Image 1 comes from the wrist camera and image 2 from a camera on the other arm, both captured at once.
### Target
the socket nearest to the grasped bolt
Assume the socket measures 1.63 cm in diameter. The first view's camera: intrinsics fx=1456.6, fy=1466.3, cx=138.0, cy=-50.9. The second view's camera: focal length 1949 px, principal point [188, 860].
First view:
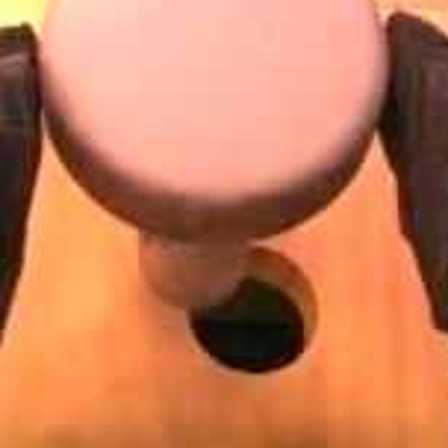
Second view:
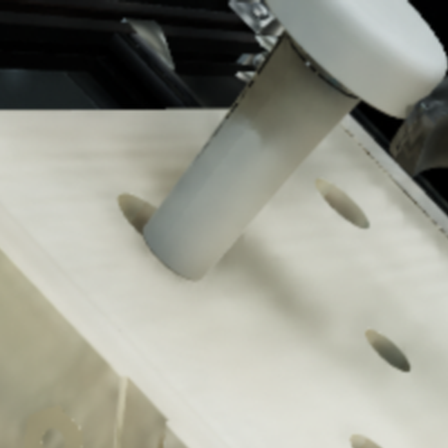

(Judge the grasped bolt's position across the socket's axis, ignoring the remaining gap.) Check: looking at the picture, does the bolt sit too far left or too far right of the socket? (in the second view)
Too far right
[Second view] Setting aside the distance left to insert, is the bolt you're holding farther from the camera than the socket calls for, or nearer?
Nearer
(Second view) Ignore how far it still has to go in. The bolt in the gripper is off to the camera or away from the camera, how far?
To the camera, 8 mm.
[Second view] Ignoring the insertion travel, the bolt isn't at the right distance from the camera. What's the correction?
Move it farther from the camera.
